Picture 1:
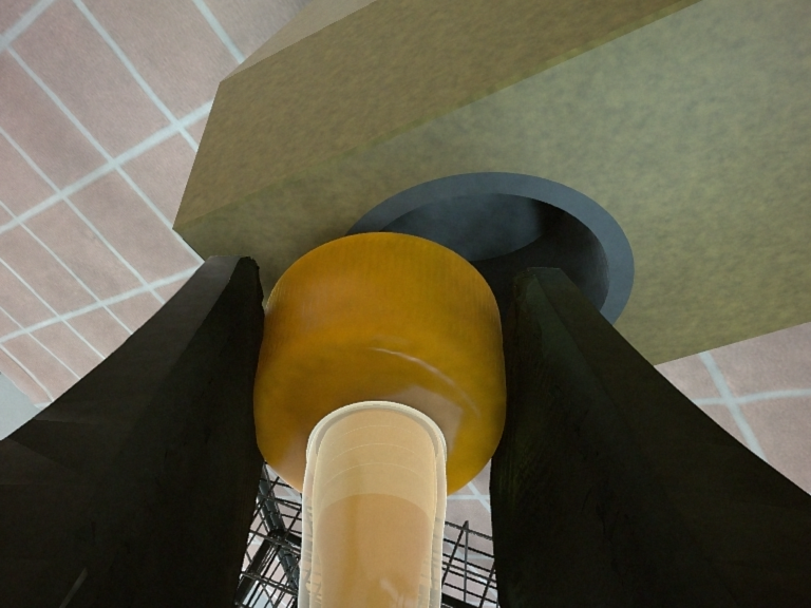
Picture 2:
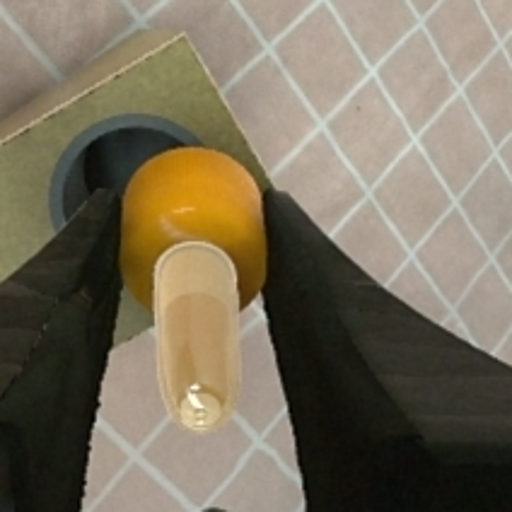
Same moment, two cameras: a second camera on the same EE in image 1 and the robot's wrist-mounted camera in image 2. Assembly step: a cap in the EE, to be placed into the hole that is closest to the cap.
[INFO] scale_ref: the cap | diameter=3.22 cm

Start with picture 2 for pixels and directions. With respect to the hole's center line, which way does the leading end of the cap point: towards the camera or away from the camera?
Towards
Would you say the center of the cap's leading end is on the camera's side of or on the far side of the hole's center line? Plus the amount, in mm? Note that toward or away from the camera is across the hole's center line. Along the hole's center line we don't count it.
Camera's side, 2.5 mm
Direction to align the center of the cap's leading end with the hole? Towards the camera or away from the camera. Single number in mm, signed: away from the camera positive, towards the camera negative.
2.5
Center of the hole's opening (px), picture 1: [478, 294]
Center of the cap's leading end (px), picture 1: [382, 329]
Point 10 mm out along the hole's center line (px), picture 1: [483, 349]
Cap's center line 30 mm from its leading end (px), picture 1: [372, 503]
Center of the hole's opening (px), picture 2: [136, 200]
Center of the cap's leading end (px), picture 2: [191, 208]
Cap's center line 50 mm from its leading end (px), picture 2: [203, 419]
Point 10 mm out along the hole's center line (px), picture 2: [132, 216]
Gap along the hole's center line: 6.5 mm
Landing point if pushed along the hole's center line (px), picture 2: [191, 198]
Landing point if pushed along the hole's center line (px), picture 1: [383, 294]
